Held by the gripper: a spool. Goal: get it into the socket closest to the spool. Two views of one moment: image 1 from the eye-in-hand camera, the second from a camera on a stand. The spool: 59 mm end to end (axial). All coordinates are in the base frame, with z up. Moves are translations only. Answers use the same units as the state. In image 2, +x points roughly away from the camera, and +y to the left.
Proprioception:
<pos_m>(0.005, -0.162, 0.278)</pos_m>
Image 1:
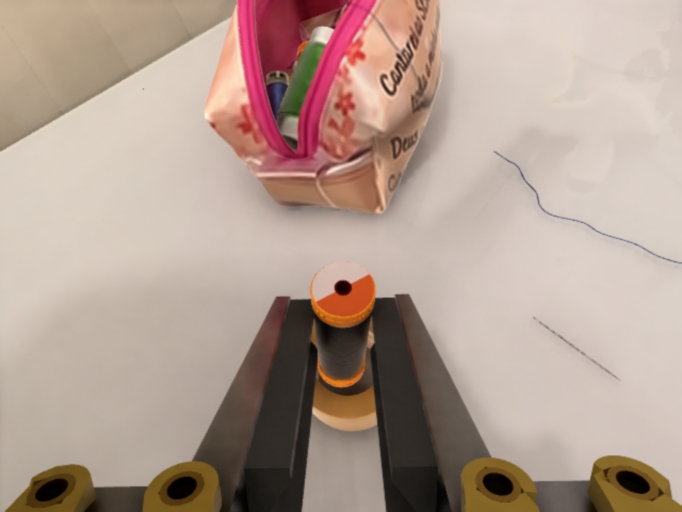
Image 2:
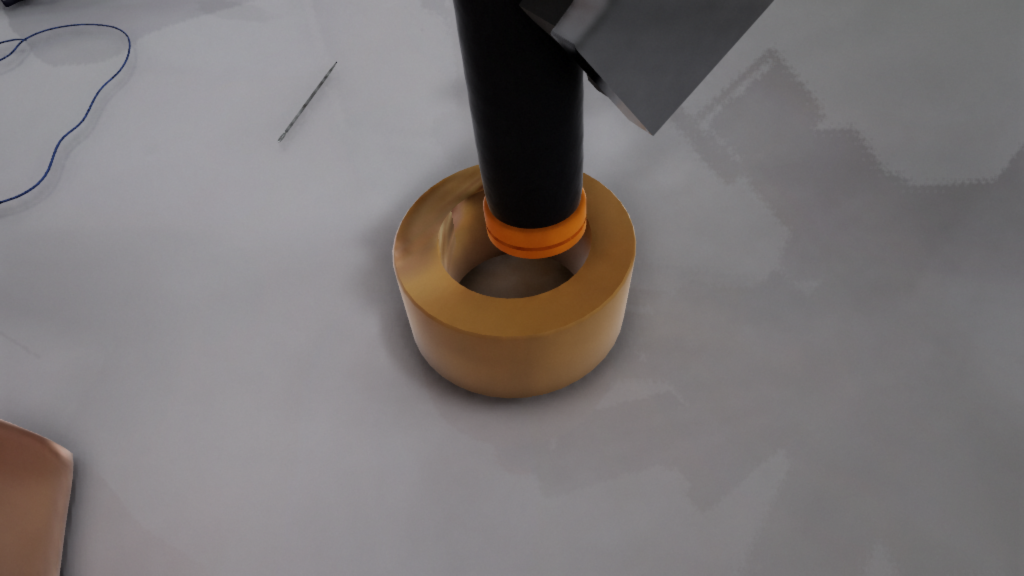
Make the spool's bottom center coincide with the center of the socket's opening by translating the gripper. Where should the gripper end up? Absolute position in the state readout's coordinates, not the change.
(0.005, -0.158, 0.275)
